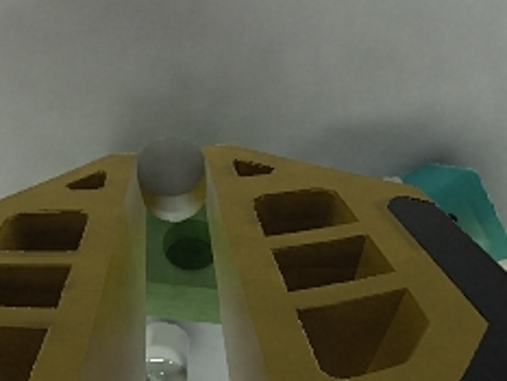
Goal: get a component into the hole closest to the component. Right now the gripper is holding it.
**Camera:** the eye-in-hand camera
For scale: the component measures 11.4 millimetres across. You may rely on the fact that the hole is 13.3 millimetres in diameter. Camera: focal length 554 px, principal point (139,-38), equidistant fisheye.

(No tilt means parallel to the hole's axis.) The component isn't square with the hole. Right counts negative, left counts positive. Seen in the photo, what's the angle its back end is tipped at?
3°
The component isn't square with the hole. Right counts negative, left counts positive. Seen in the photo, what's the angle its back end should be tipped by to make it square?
-3°
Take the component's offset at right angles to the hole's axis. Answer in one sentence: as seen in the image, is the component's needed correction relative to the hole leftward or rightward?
Its needed correction is rightward.
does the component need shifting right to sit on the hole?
yes
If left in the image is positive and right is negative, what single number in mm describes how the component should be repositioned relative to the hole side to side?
-3.2 mm
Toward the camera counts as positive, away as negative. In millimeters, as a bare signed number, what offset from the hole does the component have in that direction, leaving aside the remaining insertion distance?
4.0
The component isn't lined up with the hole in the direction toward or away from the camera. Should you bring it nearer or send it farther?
Farther
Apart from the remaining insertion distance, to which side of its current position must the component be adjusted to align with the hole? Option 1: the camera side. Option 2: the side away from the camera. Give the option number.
2
